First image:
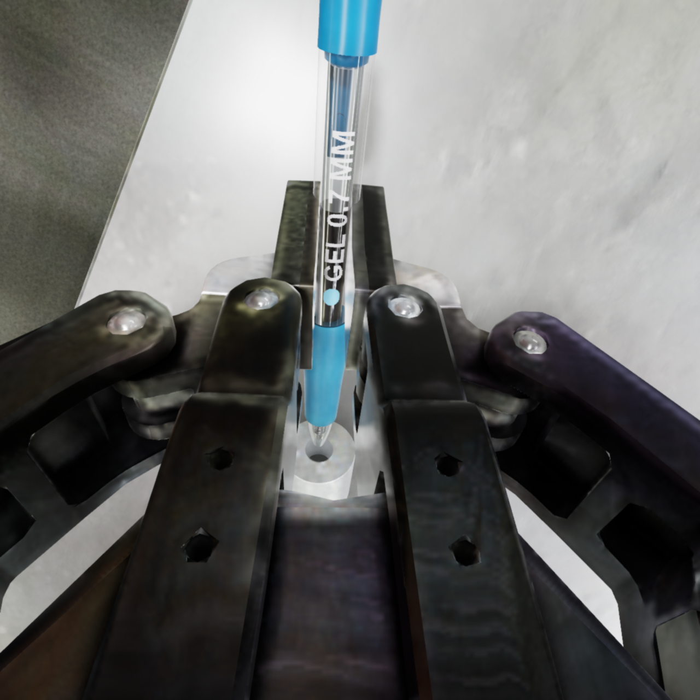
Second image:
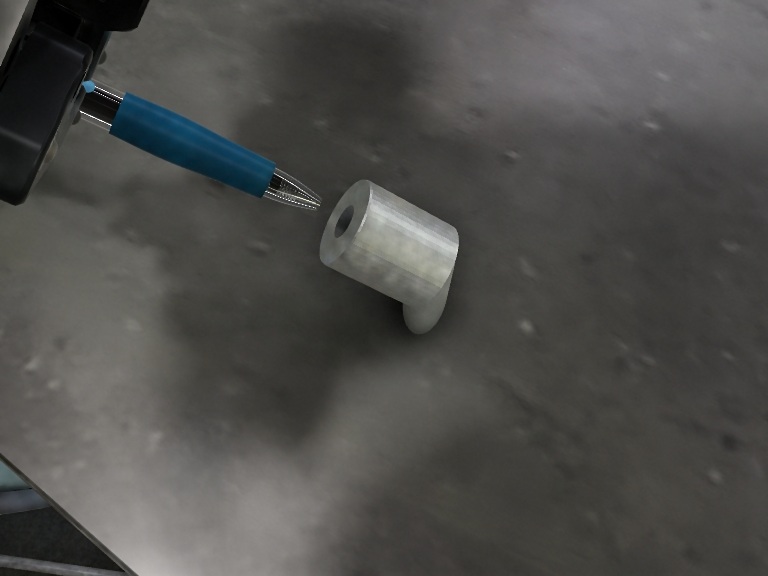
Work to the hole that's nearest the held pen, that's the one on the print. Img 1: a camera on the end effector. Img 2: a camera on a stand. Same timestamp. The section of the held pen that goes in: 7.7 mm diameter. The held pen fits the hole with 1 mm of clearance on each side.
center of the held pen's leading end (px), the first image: (318, 442)
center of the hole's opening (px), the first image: (319, 449)
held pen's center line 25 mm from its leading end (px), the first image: (322, 391)
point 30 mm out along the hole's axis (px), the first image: (322, 400)
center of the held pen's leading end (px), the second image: (318, 204)
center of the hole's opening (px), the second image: (344, 221)
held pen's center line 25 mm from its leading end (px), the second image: (229, 163)
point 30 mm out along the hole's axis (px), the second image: (244, 170)
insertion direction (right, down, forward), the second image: [0.82, 0.40, 0.40]
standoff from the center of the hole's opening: 9.1 mm
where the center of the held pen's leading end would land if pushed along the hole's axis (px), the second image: (348, 219)
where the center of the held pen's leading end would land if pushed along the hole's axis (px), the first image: (317, 455)
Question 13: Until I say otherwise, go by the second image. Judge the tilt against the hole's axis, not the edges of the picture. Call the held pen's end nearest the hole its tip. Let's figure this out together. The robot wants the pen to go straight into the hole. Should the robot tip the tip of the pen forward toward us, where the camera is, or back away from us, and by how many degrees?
Back away from us, 6 degrees.
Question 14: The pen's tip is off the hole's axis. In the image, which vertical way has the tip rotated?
Up
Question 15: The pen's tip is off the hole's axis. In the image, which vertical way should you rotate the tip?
Down
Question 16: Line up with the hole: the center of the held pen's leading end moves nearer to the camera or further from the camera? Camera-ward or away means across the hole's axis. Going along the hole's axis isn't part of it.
further
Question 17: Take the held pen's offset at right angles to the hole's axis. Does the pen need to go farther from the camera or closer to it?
Farther from the camera, by 2.3 mm.
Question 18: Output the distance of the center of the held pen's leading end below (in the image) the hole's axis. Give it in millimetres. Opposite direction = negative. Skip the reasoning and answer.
-1.0
